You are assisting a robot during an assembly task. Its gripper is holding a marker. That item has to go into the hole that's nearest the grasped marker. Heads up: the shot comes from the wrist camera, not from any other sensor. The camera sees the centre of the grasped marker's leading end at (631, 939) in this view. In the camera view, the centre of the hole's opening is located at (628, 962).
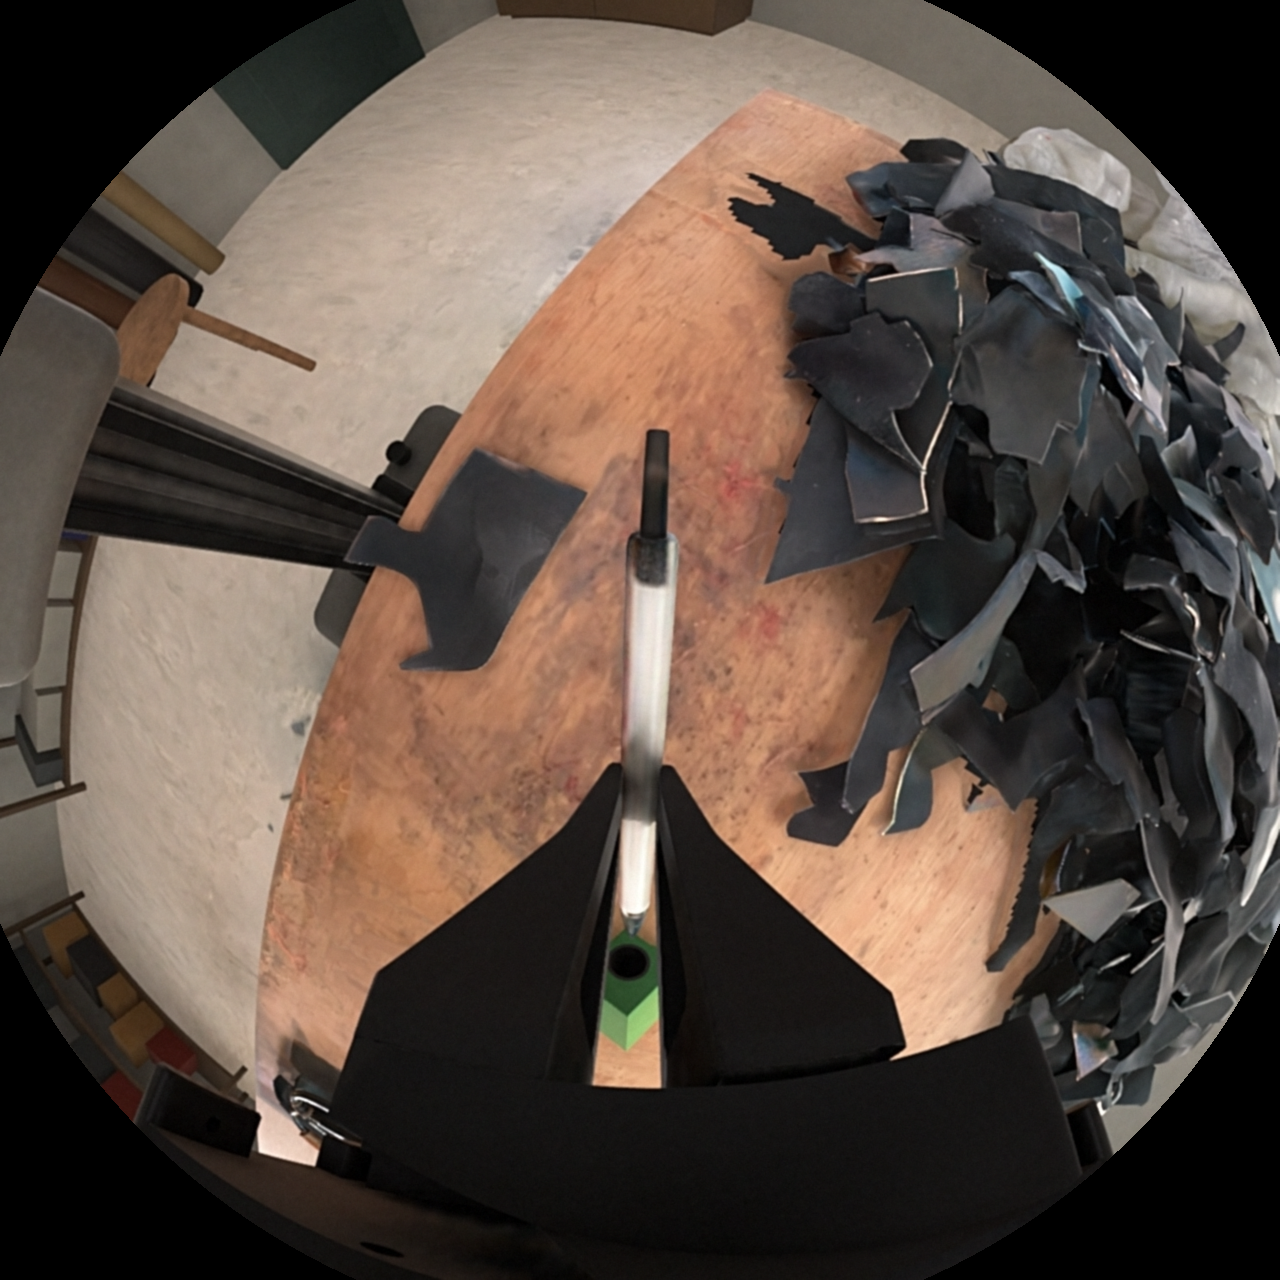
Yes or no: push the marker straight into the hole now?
Yes. It's lined up and straight, so push it straight in.
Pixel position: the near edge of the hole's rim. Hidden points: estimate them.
(627, 977)
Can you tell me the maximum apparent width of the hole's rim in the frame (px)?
37 px
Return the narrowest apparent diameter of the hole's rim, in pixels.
31 px
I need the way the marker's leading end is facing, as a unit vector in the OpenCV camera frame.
[-0.04, 0.90, 0.44]
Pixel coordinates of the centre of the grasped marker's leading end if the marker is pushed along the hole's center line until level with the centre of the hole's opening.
(630, 960)
